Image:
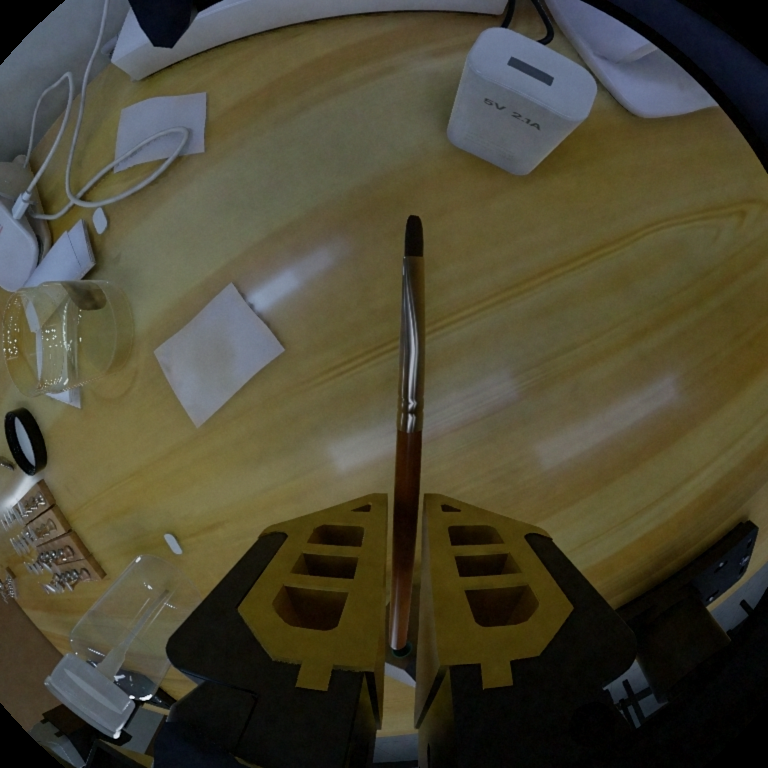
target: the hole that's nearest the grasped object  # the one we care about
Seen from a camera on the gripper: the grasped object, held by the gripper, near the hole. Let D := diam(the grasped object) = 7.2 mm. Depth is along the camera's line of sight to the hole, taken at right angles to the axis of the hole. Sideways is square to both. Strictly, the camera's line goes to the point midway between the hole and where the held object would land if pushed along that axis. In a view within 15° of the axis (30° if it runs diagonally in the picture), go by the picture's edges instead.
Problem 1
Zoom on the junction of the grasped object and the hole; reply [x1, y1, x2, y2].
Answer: [320, 590, 420, 690]
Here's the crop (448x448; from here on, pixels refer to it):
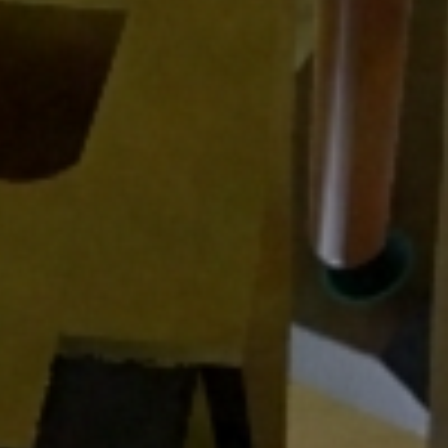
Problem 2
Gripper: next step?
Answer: Tilt the grasped object's rear end 17° left and 20° away from the camera, pivoting on its leading end. Then push it straight in.
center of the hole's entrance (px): [367, 264]
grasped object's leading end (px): [346, 243]
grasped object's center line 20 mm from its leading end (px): [353, 148]
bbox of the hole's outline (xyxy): [327, 230, 407, 298]
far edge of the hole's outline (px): [347, 240]
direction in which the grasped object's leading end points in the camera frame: [0.00, 0.94, 0.35]
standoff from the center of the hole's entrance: 4.7 mm
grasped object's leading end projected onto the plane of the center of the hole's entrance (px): [365, 265]
